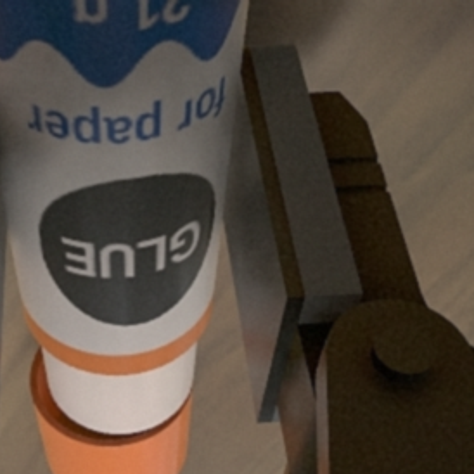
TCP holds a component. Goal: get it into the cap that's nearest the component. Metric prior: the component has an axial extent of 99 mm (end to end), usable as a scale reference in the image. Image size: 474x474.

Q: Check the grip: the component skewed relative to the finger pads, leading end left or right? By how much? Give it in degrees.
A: 0°

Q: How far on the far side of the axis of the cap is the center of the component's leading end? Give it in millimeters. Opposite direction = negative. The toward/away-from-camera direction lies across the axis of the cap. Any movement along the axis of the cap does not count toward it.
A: -0.2

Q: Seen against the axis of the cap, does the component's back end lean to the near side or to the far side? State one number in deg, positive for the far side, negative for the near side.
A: -1
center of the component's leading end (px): [120, 369]
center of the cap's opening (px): [111, 374]
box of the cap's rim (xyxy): [38, 316, 184, 438]
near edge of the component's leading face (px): [124, 434]
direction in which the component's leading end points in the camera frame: [-0.01, 0.54, 0.84]
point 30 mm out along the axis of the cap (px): [102, 257]
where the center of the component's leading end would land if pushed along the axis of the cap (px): [120, 374]
